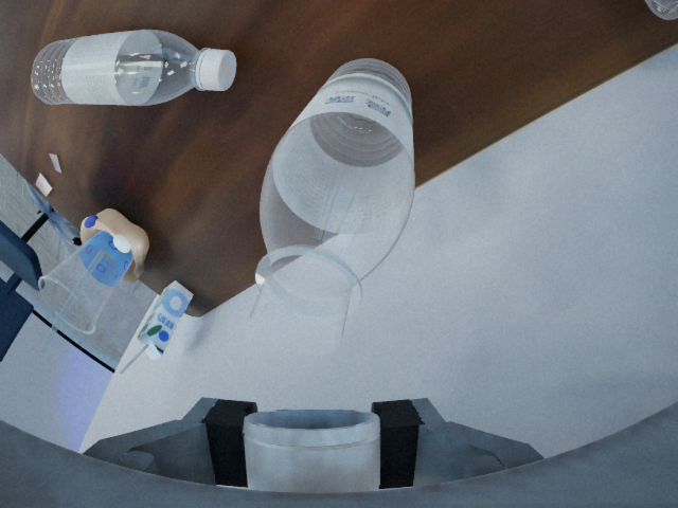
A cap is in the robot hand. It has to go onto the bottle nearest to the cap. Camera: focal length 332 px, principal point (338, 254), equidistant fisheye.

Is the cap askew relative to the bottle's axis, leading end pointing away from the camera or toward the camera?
Toward
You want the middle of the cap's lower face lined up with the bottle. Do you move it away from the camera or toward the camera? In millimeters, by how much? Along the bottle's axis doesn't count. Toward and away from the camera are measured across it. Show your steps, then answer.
Leading end at (311, 417), bottle at (306, 291)
Gap along the axis ≈ 38.1 mm
Pushed straight on, it lands at (339, 291)
Its miss has a component of 8.3 px toward the camera
Scale that way ≈ 2.05 px/mm
Offset = 8.3 / 2.05 = 4.0 mm
Answer: Away, 4.0 mm
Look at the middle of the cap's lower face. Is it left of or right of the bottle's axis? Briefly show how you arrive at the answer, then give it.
Leading end at (311, 417), bottle at (306, 291)
Gap along the axis ≈ 38.1 mm
Pushed straight on, it lands at (339, 291)
Its miss has a component of 32.0 px right
Scale that way ≈ 3.39 px/mm
Offset = 32.0 / 3.39 = 9.4 mm
Answer: Right
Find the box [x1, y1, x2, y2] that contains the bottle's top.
[255, 252, 360, 322]
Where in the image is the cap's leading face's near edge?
(323, 430)
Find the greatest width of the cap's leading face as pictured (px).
137 px
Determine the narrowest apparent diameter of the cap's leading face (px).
23 px
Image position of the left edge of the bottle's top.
(254, 277)
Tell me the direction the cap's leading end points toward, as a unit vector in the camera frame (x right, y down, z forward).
[-0.02, -0.95, 0.32]
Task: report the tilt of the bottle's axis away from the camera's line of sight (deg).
53°
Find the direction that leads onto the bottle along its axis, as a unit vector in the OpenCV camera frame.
[0.17, -0.69, 0.70]
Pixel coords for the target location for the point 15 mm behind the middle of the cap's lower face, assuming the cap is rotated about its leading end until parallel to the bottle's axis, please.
(297, 479)
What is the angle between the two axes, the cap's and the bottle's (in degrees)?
29°
